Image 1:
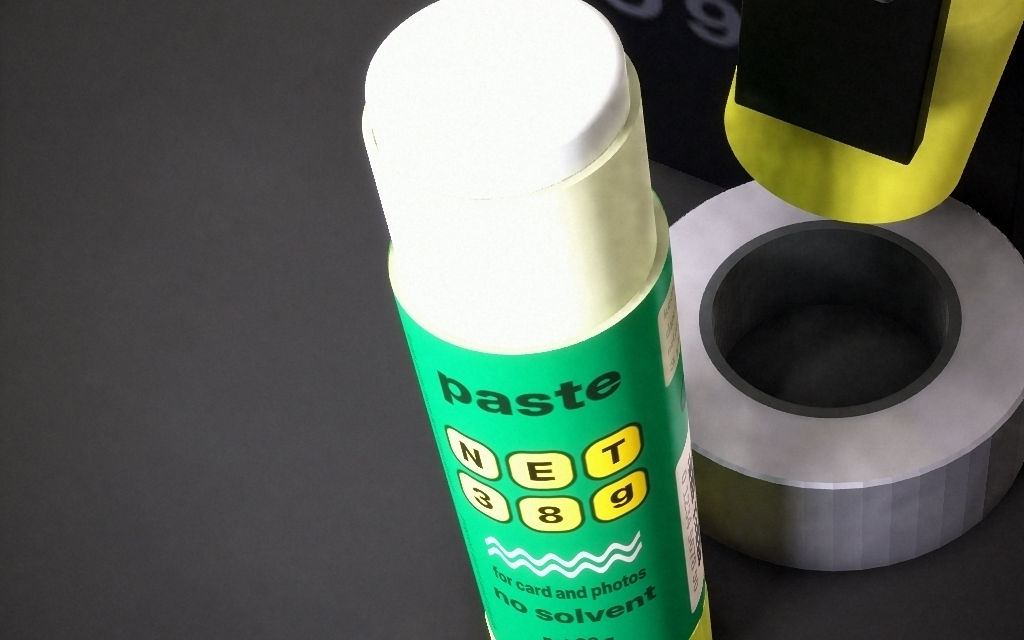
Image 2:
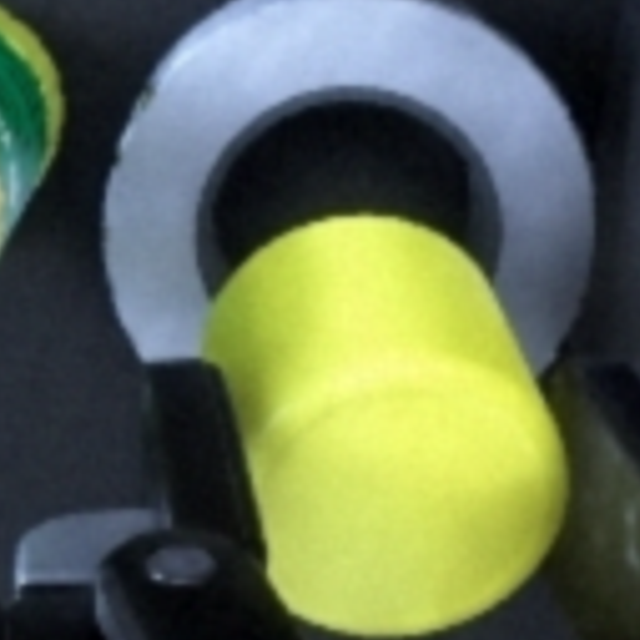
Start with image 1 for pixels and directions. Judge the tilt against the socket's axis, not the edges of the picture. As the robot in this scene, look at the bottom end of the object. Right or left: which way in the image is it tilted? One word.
left
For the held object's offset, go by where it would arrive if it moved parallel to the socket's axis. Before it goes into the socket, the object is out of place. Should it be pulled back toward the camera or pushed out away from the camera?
Pushed out
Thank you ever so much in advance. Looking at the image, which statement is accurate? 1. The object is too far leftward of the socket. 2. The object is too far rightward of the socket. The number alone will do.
2
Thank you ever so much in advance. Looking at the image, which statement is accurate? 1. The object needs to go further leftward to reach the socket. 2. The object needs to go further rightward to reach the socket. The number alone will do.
1
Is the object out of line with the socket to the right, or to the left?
right
